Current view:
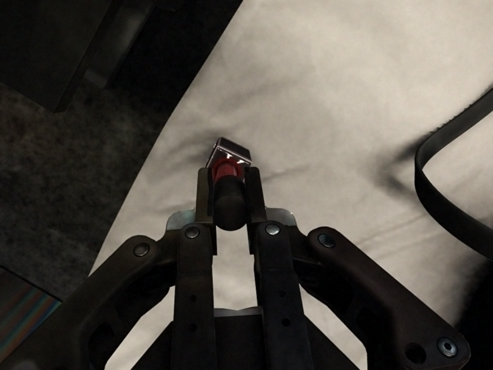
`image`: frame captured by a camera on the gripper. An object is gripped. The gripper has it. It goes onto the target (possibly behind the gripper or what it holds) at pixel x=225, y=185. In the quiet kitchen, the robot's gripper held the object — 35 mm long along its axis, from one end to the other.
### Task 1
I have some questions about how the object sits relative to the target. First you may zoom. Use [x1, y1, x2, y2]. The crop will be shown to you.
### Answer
[180, 150, 280, 250]
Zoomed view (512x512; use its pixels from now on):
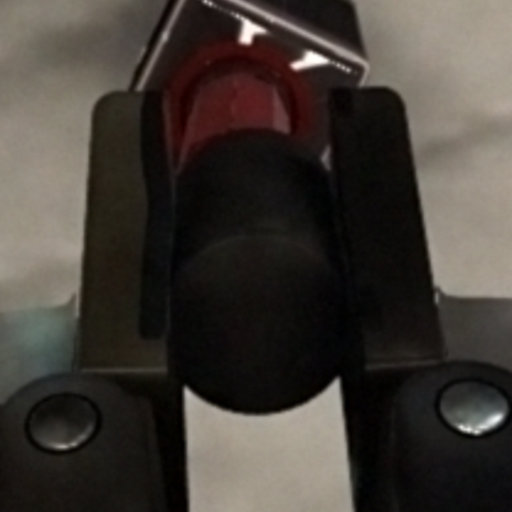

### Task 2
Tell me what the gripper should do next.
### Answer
Shift the object 3 mm left and 2 mm farther from the camera. Then guide it straight on.
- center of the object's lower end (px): (255, 205)
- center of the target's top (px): (232, 183)
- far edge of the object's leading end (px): (252, 283)
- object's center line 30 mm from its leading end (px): (257, 305)
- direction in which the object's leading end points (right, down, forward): [-0.05, -0.27, 0.96]

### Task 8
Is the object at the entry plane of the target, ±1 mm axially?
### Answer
no
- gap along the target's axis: 15 mm
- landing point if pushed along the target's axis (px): (255, 166)
